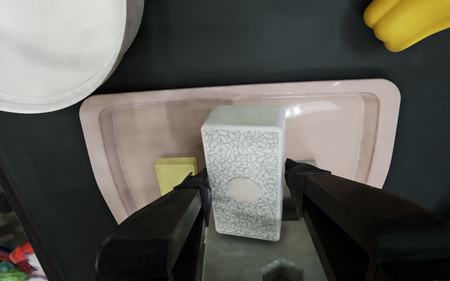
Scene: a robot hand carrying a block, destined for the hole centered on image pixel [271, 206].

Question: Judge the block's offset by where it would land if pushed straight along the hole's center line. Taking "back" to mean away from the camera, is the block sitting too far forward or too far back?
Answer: too far forward
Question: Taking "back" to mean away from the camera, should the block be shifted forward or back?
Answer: back
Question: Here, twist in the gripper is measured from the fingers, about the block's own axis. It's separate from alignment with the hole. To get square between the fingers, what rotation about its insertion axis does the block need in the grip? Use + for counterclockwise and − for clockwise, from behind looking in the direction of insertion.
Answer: 14.9°
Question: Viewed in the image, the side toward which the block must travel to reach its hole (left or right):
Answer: Right
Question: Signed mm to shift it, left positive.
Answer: -13 mm
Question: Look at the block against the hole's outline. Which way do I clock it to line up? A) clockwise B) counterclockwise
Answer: B
